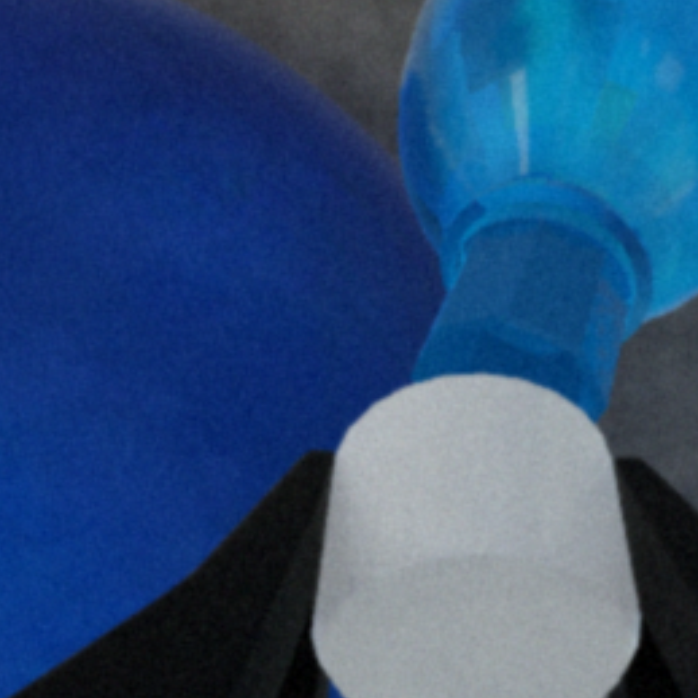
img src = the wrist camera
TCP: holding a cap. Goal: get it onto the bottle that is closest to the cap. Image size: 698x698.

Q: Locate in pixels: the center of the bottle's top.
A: (507, 391)

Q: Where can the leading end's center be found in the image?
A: (472, 486)

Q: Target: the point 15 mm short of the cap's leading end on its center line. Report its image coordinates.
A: (475, 588)

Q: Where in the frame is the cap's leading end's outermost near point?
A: (504, 375)

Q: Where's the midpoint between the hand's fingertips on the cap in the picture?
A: (472, 497)

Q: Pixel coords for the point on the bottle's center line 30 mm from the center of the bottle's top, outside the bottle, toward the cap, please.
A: (444, 576)

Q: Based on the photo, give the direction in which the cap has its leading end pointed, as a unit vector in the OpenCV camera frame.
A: [0.02, -0.48, 0.88]

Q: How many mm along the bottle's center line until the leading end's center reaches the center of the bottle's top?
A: 21 mm

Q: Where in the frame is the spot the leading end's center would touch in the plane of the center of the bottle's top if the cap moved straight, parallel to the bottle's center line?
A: (514, 364)

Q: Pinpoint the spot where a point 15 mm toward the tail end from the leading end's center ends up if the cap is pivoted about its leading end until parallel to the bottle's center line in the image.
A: (435, 593)

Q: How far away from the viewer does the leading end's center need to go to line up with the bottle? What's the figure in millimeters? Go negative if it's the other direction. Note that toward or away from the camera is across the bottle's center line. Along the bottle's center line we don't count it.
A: +5

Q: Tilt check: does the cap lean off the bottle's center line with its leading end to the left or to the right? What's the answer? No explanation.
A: left

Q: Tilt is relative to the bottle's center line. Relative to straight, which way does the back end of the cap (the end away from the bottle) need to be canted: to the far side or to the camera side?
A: Far side

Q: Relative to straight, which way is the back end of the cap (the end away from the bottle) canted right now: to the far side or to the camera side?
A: Camera side

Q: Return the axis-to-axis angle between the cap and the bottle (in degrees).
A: 16
